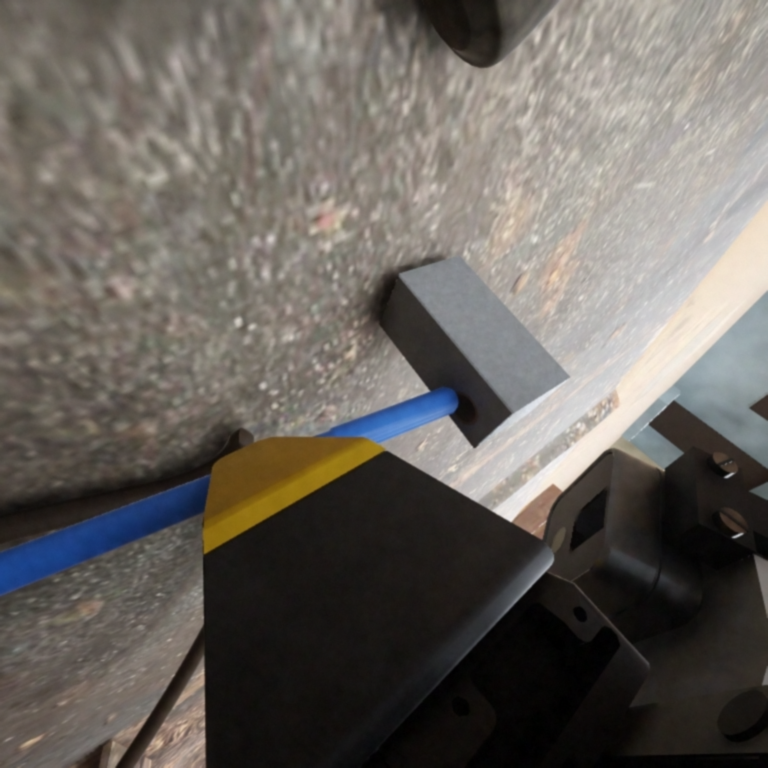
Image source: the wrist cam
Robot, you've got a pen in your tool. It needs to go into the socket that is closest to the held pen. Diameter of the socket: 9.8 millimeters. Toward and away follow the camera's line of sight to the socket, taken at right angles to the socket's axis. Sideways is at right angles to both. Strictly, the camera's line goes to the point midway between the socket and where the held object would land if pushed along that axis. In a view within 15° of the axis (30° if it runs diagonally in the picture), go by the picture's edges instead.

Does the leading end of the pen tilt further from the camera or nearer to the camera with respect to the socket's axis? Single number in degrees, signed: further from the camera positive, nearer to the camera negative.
-1.8
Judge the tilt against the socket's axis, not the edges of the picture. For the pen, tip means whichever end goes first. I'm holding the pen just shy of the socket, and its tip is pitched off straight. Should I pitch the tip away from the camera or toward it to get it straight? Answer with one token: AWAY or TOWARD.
AWAY
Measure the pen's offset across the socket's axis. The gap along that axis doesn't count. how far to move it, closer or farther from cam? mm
closer, 1.4 mm
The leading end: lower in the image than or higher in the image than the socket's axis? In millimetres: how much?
higher, 4.8 mm
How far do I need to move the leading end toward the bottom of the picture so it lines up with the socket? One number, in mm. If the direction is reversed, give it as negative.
4.8
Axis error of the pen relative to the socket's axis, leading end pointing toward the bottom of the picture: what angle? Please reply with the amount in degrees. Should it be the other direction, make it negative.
6.0
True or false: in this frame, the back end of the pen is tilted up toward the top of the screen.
True
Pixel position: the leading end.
x=451, y=398
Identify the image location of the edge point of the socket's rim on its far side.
x=455, y=412
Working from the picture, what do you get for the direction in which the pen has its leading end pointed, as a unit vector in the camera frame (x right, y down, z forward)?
[0.85, -0.28, 0.45]
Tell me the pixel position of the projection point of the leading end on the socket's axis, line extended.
x=461, y=410
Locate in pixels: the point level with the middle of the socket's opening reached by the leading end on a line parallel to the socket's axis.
x=454, y=396
